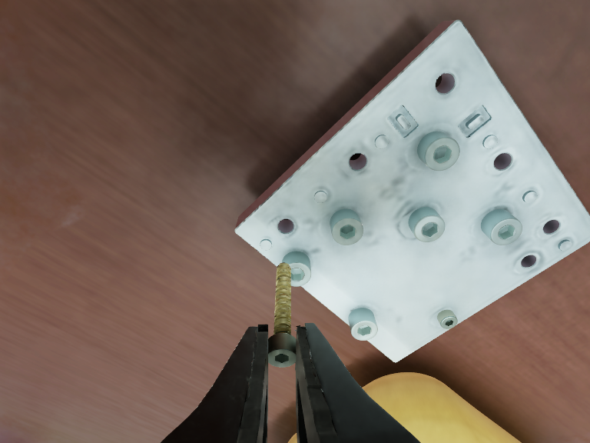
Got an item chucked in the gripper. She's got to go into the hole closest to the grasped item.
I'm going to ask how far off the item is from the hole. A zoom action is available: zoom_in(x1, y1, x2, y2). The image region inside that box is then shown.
zoom_in(200, 180, 400, 380)
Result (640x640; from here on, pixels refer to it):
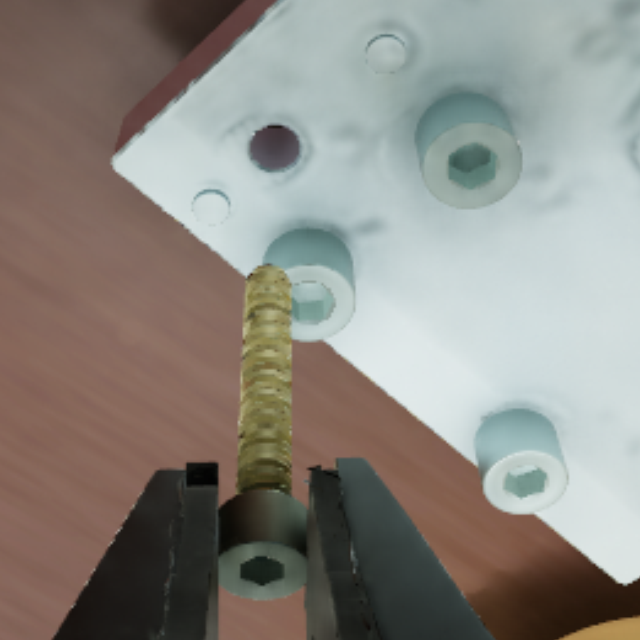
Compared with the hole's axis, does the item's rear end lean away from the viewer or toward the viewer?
Away
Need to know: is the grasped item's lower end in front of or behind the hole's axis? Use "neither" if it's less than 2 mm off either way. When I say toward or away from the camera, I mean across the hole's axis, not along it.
neither
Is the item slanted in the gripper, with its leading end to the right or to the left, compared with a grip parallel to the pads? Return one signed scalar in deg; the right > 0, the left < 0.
+1
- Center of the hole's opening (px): [275, 148]
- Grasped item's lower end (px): [268, 276]
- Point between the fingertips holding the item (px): [263, 524]
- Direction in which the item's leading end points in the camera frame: [-0.01, -0.58, 0.81]
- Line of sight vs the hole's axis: 28 degrees
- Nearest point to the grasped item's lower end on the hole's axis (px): [272, 278]
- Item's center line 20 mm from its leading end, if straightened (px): [265, 403]
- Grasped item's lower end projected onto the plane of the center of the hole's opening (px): [271, 146]
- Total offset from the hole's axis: 0 mm
